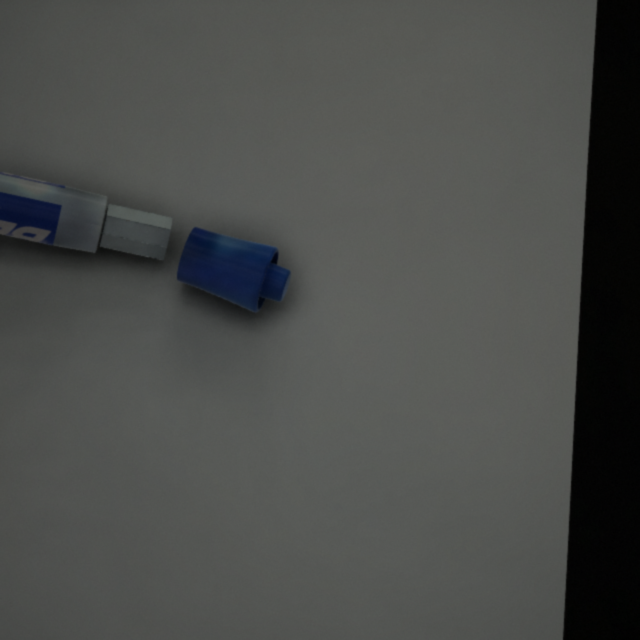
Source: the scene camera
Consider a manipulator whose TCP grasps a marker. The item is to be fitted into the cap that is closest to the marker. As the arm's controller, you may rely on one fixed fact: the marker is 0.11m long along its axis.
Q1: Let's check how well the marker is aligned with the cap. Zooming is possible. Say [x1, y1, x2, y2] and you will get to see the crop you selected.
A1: [20, 150, 240, 370]
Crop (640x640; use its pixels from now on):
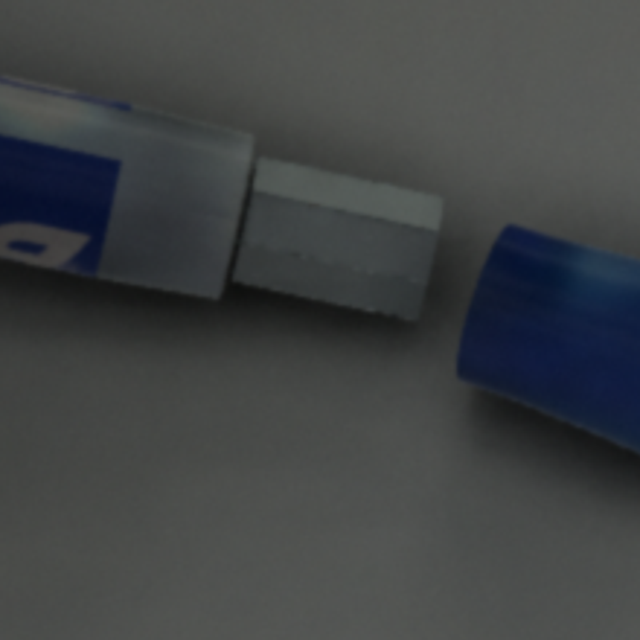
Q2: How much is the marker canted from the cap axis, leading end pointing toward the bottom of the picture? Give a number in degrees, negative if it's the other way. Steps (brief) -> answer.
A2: Leading end at (429, 258)
30 mm back along its center line: (121, 191)
If it were straight, that would be at (137, 163)
The difference has a component of 32.5 px toward the bottom of the picture
At about 10.43 px/mm, that's 32.5 / 10.43 = 3.1 mm
Its rear end leans asin(3.1 / 30) = 6° that way, so its leading end points toward the top of the picture
Final answer: -6
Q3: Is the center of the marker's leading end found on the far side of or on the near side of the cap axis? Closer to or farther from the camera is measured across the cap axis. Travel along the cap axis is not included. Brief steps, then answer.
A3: Leading end at (429, 258), cap at (485, 302)
Gap along the axis ≈ 7.6 mm
Pushed straight in, it lands at (503, 283)
Its miss has a component of 10.7 px to the far side
Scale that way ≈ 1.81 px/mm
Offset = 10.7 / 1.81 = 5.9 mm
Final answer: Far side
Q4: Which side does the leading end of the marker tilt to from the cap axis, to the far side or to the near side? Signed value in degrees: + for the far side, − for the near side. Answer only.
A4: 14
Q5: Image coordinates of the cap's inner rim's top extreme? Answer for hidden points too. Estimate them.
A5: (509, 230)
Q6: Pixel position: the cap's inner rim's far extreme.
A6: (498, 306)
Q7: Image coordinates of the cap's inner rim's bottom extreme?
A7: (462, 374)
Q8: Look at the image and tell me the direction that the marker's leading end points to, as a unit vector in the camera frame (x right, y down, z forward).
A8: [0.97, 0.21, 0.14]
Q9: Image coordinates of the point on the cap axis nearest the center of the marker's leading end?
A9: (410, 277)
